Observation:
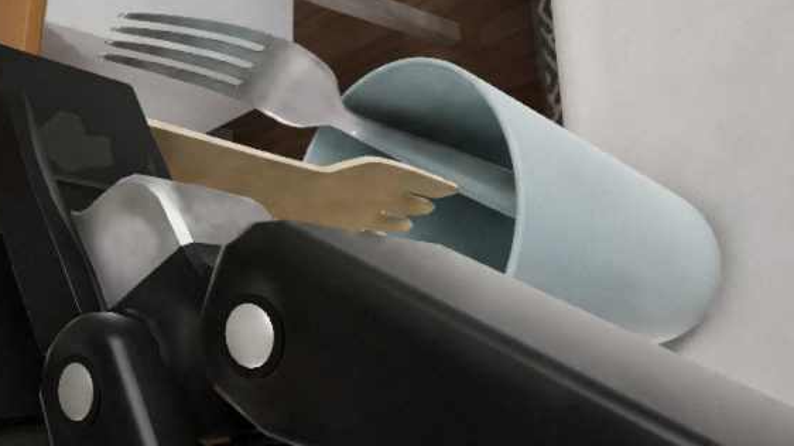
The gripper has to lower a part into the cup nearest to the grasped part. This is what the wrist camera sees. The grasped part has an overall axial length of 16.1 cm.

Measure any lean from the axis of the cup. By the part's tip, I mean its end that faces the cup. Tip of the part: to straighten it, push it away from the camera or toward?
Toward
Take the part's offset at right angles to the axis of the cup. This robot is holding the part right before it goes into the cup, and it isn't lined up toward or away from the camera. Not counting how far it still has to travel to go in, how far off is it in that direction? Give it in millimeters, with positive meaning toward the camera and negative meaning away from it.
+18 mm
